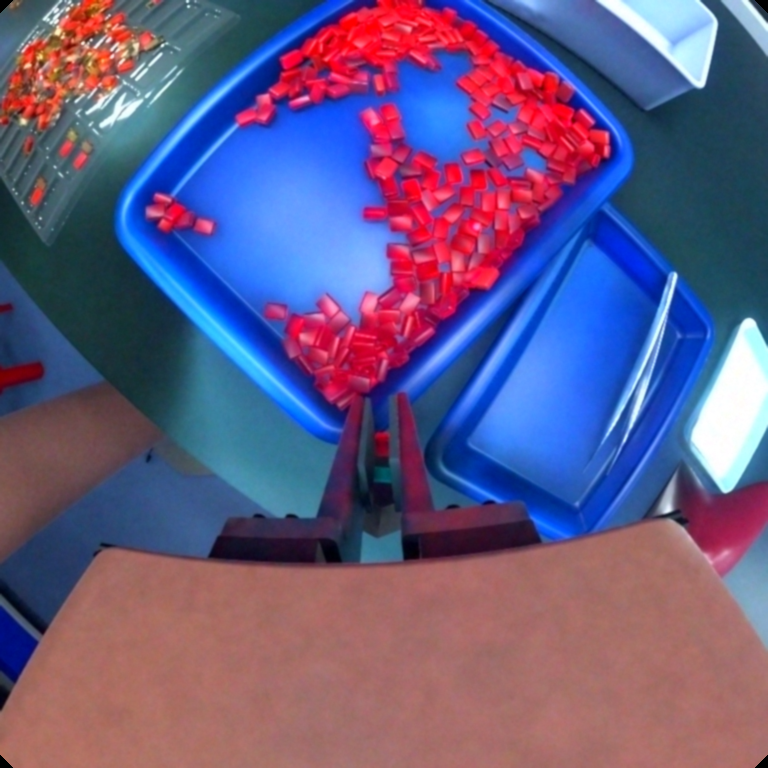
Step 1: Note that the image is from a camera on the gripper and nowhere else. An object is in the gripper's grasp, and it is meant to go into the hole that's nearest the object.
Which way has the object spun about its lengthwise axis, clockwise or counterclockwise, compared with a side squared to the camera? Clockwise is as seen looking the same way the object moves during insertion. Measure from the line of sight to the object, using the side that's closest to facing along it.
counterclockwise

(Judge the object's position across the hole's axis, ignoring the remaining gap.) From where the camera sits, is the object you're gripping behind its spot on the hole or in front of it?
Behind

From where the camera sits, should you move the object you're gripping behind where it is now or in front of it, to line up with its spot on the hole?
In front

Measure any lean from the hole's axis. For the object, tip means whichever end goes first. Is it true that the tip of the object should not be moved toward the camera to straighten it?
No
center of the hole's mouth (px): [382, 474]
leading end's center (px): [382, 452]
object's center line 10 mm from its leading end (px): [385, 438]
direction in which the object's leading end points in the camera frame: [-0.10, 0.71, 0.70]
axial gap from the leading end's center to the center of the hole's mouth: 0.008 m
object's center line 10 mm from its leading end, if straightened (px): [385, 433]
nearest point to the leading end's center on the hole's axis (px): [384, 459]
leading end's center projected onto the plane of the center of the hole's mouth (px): [380, 466]
